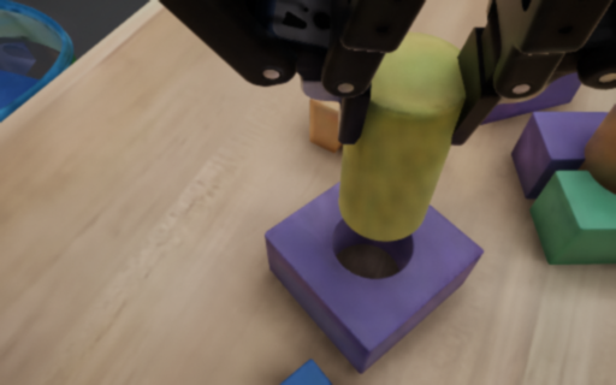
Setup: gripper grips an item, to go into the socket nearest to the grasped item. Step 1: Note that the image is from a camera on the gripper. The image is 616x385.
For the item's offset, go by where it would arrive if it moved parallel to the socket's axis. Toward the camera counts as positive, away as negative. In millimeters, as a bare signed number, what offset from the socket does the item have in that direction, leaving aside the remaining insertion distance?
-4

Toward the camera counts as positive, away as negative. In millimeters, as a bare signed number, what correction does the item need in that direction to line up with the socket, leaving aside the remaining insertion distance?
4

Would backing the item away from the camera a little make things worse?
Yes
